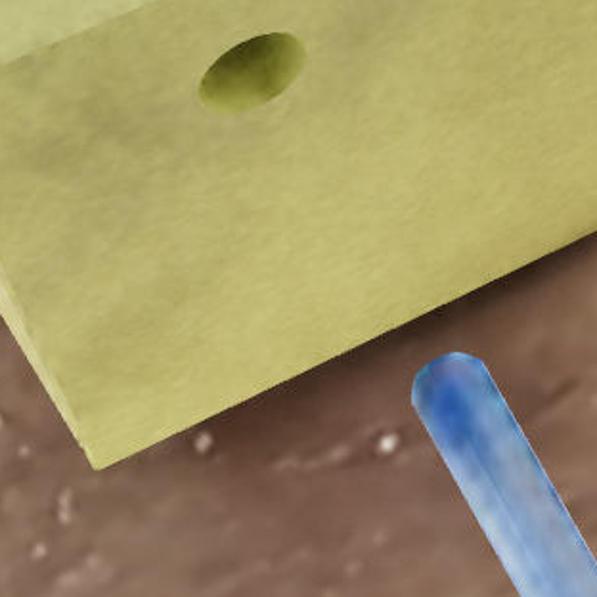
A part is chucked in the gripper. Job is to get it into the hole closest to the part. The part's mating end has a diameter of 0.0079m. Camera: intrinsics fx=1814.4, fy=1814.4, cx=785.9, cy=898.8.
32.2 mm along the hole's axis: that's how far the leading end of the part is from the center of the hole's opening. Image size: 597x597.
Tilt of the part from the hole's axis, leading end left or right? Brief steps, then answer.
Leading end at [440, 370]
20 mm back along its center line: [539, 546]
If it were straight, that would be at [546, 546]
The difference has a component of 5.9 px left
At about 10.33 px/mm, that's 5.9 / 10.33 = 0.6 mm
Its tail end leans asin(0.6 / 20) = 2° that way, so its leading end points right
Final answer: Right

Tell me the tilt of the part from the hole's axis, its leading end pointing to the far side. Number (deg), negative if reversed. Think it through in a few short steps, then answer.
Leading end at [440, 370]
20 mm back along its center line: [539, 546]
If it were straight, that would be at [546, 546]
The difference has a component of 2.8 px to the near side
At about 2.52 px/mm, that's 2.8 / 2.52 = 1.1 mm
Its tail end leans asin(1.1 / 20) = 3° that way, so its leading end points to the far side
Final answer: 3

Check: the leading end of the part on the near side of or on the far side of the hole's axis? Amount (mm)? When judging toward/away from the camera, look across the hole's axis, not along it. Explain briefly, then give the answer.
Leading end at [440, 370], hole at [252, 74]
Gap along the axis ≈ 32.2 mm
Pushed straight in, it lands at [270, 87]
Its miss has a component of 19.8 px to the far side
Scale that way ≈ 5.64 px/mm
Offset = 19.8 / 5.64 = 3.5 mm
Final answer: 3.5 mm to the far side

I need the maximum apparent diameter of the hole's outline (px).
118

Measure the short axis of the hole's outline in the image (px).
64

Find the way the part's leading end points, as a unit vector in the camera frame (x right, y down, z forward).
[-0.49, -0.87, 0.06]

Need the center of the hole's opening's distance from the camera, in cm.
19.7 cm
